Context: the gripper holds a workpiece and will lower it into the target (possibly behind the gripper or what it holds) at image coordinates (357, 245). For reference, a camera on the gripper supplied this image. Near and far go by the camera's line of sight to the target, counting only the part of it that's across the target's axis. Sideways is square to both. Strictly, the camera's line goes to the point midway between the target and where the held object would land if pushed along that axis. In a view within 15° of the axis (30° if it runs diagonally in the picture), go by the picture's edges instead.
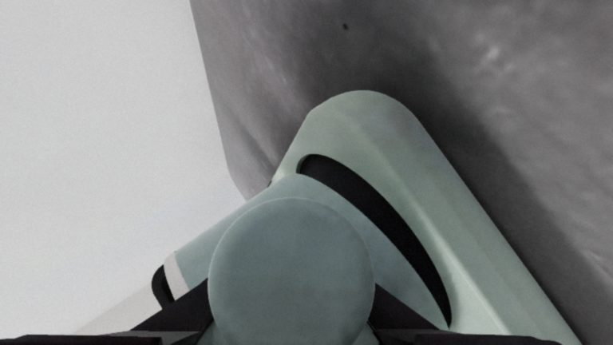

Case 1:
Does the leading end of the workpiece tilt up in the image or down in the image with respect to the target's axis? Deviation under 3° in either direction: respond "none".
Up
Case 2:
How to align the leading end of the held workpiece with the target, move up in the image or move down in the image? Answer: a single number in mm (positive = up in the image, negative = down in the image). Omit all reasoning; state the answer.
6.5
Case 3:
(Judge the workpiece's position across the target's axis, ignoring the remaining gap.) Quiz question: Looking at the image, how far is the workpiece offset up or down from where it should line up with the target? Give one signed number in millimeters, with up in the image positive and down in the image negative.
-6.5 mm
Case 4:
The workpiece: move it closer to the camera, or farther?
Farther
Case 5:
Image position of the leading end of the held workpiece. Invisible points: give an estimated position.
(350, 262)
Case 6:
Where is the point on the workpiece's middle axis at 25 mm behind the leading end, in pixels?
(324, 286)
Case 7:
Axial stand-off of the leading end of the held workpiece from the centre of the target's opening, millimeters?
16.0 mm
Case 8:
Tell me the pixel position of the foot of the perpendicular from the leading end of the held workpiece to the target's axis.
(341, 257)
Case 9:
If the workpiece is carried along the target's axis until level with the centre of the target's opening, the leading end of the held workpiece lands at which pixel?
(366, 249)
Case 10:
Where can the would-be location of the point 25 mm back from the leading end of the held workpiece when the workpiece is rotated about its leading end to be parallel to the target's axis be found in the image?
(323, 284)
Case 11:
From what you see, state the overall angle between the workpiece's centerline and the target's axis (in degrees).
4°
